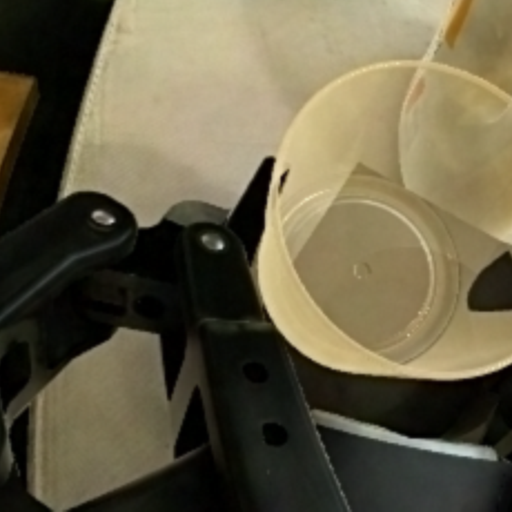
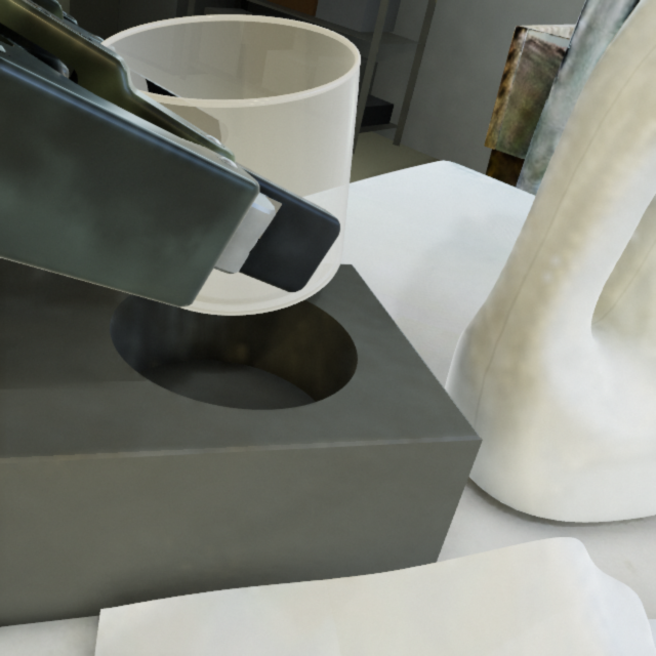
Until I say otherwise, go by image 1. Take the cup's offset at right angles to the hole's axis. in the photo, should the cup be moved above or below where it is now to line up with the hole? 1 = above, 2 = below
2

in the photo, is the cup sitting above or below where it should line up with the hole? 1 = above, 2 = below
1

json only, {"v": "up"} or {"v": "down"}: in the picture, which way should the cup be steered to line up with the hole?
{"v": "down"}

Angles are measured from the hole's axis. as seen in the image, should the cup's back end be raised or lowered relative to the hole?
it should be raised.

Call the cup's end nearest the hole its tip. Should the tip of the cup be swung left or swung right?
It should be swung left.

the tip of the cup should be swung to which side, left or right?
left

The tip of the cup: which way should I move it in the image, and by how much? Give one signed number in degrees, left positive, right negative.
2°

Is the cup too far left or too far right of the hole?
left

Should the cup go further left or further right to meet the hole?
right

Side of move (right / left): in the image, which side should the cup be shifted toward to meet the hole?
Right
